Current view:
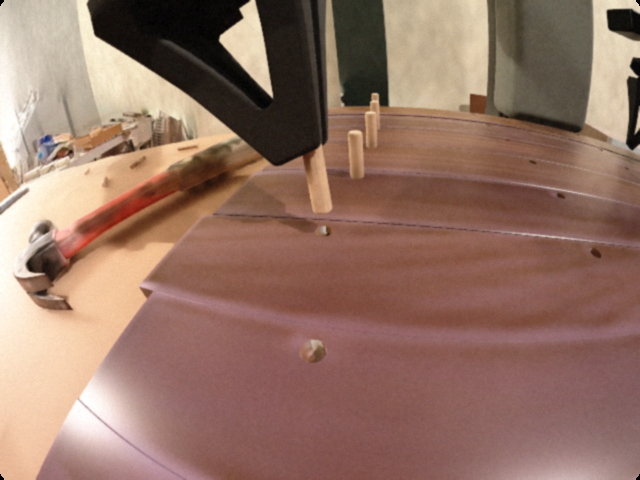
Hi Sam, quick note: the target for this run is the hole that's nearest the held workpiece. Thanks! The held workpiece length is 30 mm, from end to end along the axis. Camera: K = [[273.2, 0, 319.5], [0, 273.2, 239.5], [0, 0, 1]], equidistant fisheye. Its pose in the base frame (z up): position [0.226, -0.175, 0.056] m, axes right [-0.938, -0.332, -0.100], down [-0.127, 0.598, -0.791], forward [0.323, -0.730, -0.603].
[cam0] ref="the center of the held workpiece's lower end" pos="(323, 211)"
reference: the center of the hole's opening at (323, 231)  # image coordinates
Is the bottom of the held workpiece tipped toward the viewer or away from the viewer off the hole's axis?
Toward
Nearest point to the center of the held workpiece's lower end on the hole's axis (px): (321, 210)
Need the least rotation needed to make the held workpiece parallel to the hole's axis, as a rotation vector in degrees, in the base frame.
[-10, -8, 0]
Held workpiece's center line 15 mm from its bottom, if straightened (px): (317, 162)
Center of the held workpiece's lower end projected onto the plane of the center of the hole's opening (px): (325, 232)
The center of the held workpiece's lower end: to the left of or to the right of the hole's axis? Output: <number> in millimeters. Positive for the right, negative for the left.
0.5
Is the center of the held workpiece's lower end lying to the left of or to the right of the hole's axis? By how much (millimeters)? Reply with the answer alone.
Right, 0.5 mm
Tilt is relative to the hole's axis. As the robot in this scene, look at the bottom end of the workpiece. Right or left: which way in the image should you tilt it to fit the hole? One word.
left
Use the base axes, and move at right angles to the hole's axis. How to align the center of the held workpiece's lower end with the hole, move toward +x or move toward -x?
+x
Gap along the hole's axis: 7.4 mm
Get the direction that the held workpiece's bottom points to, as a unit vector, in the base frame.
[-0.14, 0.18, -0.97]
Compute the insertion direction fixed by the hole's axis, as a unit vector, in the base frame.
[0.00, 0.00, -1.00]
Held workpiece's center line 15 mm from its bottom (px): (313, 159)
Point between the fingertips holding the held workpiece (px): (302, 155)
